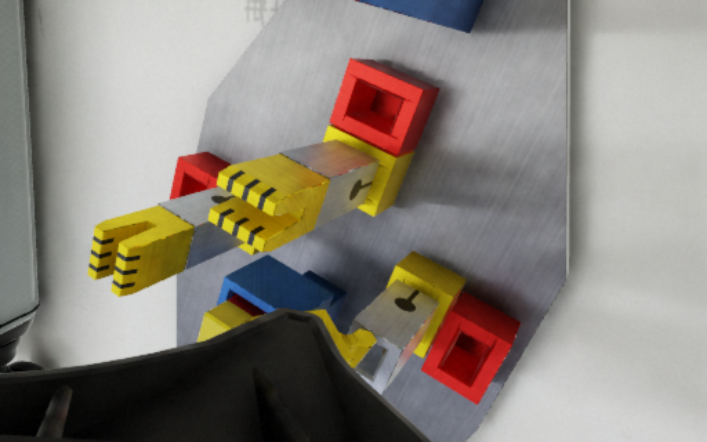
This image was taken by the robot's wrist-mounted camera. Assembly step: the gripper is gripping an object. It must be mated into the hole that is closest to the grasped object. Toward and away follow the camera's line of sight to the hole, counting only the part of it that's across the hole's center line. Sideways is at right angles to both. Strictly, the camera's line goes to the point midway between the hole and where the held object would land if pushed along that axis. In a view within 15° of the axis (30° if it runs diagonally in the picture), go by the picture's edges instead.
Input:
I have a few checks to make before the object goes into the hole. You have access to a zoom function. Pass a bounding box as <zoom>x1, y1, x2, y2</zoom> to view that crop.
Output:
<zoom>310, 270, 450, 410</zoom>
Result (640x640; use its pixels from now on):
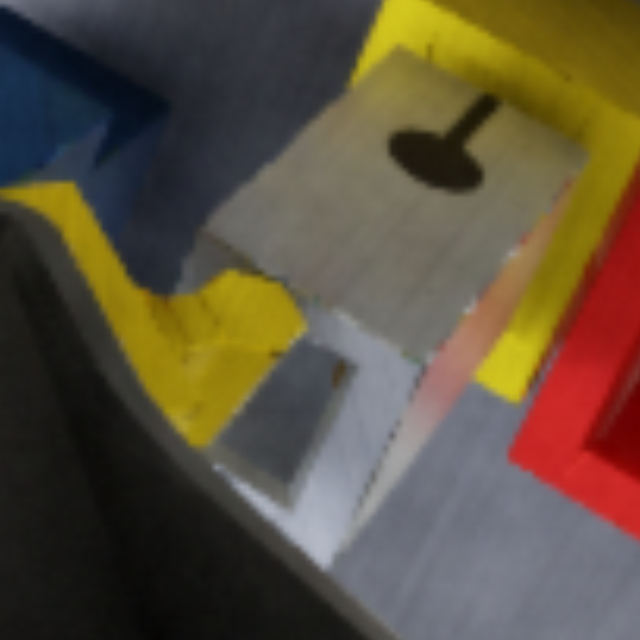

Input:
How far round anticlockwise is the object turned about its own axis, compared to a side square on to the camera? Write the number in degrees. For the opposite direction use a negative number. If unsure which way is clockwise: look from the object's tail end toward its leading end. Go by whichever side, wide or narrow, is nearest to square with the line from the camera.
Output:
+30.9

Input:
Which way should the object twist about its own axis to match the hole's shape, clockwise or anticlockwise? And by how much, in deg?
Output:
12.6° anticlockwise

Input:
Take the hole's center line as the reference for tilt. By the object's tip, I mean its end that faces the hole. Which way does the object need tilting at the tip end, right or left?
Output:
Left

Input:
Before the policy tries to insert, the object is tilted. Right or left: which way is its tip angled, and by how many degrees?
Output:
Right, 25.6 degrees

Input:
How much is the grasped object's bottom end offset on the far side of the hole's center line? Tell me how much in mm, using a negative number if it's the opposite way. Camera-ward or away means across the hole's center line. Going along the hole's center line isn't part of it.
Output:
-5

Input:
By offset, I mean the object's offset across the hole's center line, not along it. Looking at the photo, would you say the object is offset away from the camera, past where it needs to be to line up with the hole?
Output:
No
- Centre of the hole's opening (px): (262, 402)
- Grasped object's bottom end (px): (257, 351)
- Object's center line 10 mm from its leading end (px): (163, 367)
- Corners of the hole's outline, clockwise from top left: (237, 298), (351, 368), (288, 505), (178, 434)
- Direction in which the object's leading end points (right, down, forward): [0.73, 0.04, 0.69]
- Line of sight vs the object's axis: 46.1°
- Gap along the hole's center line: 2 mm
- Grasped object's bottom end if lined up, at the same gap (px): (250, 416)
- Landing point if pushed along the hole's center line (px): (270, 337)
